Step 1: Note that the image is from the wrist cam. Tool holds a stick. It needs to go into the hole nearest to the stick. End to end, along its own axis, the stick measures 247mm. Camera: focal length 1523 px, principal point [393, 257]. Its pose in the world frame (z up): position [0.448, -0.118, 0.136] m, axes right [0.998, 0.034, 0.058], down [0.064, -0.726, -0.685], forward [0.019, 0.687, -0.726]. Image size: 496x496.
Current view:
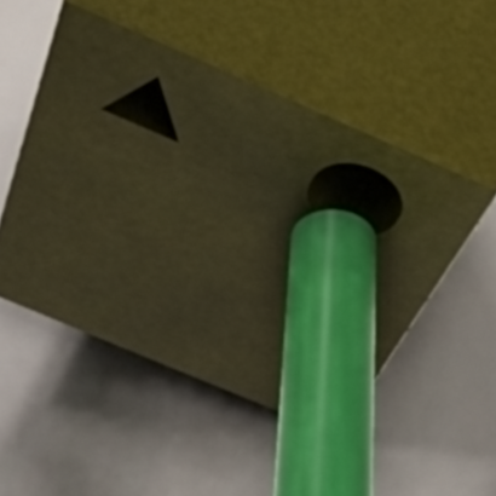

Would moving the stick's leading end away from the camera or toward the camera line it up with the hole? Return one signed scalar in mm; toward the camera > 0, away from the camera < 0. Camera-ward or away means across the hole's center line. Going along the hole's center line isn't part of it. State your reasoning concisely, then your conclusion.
Leading end at [333, 239], hole at [354, 200]
Gap along the axis ≈ 1.0 mm
Pushed straight in, it lands at [336, 232]
Its miss has a component of 36.1 px away from the camera
Scale that way ≈ 7.4 px/mm
Offset = 36.1 / 7.4 = 4.9 mm
Answer: +4.9
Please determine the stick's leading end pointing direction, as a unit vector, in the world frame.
[-0.03, 1.00, 0.01]
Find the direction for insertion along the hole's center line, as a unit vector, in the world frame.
[0.17, 0.99, 0.00]
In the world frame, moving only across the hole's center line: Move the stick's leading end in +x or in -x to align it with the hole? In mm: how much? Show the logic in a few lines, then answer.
Move right ≈ 0.7 mm, along [0.97, -0.17, -0.19]
Move away from the camera ≈ -4.9 mm, along [-0.18, 0.03, -0.98]
x: 0.7 × 0.97 + -4.9 × -0.18 = 1.6 mm
Answer: 1.6 mm +x
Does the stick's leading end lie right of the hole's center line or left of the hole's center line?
left
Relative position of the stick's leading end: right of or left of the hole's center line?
left
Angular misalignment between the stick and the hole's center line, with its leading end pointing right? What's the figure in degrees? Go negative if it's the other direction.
-11
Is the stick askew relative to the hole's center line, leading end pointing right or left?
left
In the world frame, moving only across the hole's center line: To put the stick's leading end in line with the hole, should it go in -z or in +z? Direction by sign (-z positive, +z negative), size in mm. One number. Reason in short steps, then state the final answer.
Move right ≈ 0.7 mm, along [0.97, -0.17, -0.19]
Move away from the camera ≈ -4.9 mm, along [-0.18, 0.03, -0.98]
z: 0.7 × -0.19 + -4.9 × -0.98 = 4.7 mm
Answer: -4.7
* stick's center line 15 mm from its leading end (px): [327, 363]
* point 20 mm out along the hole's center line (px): [302, 362]
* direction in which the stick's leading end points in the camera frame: [0.01, -0.74, 0.68]
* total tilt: 11°
